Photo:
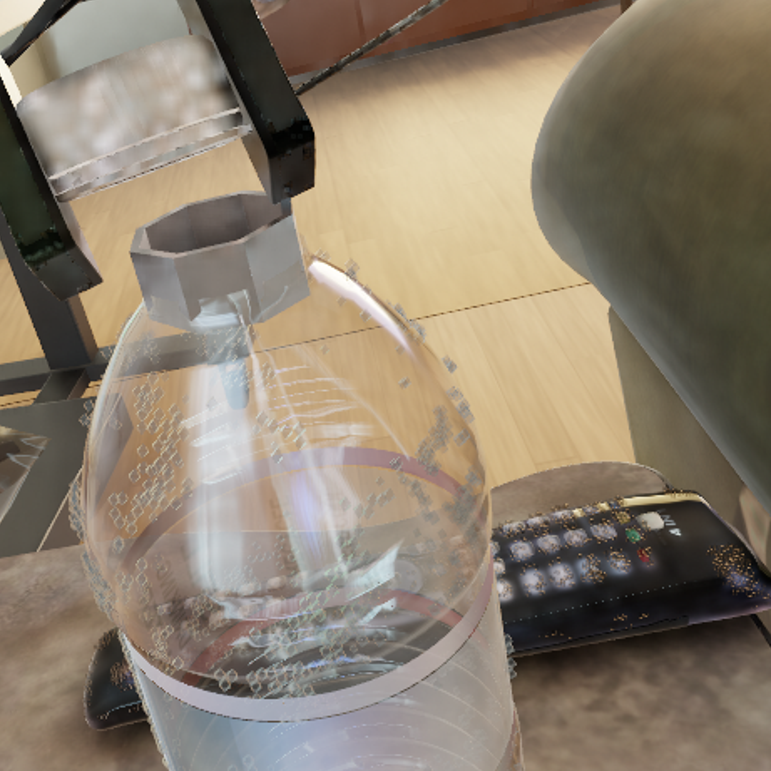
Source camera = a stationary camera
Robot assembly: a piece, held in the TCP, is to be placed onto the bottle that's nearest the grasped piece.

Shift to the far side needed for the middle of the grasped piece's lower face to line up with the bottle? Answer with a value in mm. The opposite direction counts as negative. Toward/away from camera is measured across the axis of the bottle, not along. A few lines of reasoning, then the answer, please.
Bottom at [153, 170], bottle at [210, 222]
Gap along the axis ≈ 9.9 mm
Pushed straight on, it lands at [172, 237]
Its miss has a component of 5.0 px to the near side
Scale that way ≈ 2.2 px/mm
Offset = 5.0 / 2.2 = 2.3 mm
Final answer: 2.3
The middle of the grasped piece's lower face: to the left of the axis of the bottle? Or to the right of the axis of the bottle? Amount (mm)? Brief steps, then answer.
Bottom at [153, 170], bottle at [210, 222]
Gap along the axis ≈ 9.9 mm
Pushed straight on, it lands at [172, 237]
Its miss has a component of 40.6 px left
Scale that way ≈ 7.12 px/mm
Offset = 40.6 / 7.12 = 5.7 mm
Final answer: 5.7 mm left
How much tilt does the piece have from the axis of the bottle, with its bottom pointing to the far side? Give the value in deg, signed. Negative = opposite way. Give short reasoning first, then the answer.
If it were straight, the piece would be seen about 76° from end-on
It's seen about 91° from end-on
Its top leans 91 - 76 = 15° to the far side, so its bottom points to the near side
Final answer: -15
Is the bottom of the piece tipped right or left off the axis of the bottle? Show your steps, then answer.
Bottom at [153, 170]
10 mm back along its center line: [127, 99]
If it were straight, that would be at [133, 98]
The difference has a component of 6.7 px left
At about 7.55 px/mm, that's 6.7 / 7.55 = 0.9 mm
Its top leans asin(0.9 / 10) = 5° that way, so its bottom points right
Final answer: right
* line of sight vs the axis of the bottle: 72°
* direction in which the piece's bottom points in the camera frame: [0.35, 0.92, 0.17]
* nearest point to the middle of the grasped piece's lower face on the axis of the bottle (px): [193, 155]
